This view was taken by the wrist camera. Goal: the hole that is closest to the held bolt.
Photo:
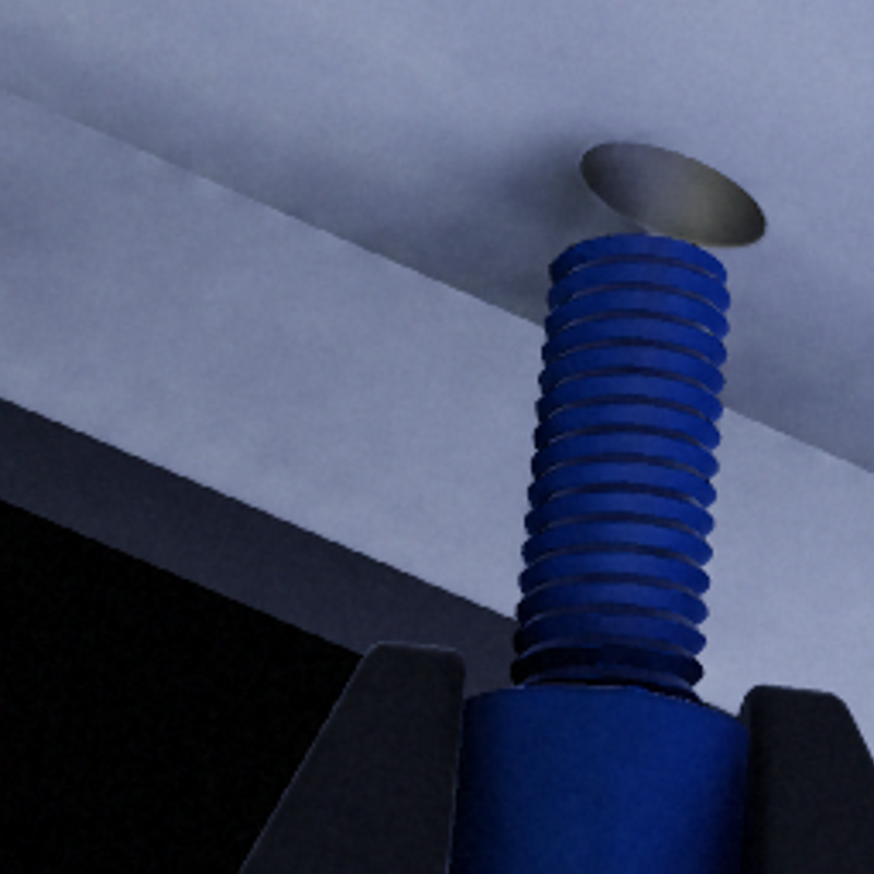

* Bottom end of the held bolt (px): x=641, y=273
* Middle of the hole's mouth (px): x=671, y=198
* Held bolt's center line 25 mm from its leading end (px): x=592, y=835
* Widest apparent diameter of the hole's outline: 191 px
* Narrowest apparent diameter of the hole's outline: 81 px
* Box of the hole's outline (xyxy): [581, 145, 763, 249]
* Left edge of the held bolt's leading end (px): x=549, y=260
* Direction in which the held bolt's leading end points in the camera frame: [0.09, -0.91, 0.39]
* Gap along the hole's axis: 6.0 mm
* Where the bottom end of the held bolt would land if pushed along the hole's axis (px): x=687, y=159
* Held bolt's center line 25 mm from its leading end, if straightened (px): x=428, y=799

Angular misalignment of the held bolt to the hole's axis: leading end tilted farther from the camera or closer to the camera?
Farther

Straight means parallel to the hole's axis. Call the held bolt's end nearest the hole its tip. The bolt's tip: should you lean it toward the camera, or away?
toward

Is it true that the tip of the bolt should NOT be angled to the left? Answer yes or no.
yes

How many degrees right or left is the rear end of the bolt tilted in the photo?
15.5° right.

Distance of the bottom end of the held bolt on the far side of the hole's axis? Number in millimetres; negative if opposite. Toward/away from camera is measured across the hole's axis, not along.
-4.6

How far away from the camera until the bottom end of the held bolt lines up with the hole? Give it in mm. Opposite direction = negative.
4.6
